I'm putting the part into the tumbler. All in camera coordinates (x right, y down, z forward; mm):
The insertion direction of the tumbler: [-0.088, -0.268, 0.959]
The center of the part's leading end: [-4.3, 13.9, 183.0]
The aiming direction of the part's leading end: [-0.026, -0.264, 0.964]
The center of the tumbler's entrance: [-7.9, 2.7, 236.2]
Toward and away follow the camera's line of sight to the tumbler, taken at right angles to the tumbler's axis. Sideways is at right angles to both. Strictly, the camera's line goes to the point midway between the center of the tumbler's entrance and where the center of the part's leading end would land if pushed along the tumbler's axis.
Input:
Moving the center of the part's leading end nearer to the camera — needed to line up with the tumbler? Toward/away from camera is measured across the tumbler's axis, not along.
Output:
no
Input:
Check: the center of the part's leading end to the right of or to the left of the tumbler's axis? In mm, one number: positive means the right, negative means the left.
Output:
-1
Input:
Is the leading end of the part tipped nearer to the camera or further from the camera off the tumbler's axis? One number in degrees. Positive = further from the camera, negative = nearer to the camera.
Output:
+0.9
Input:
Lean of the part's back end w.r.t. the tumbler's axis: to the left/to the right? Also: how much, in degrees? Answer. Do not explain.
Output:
left, 3.5°
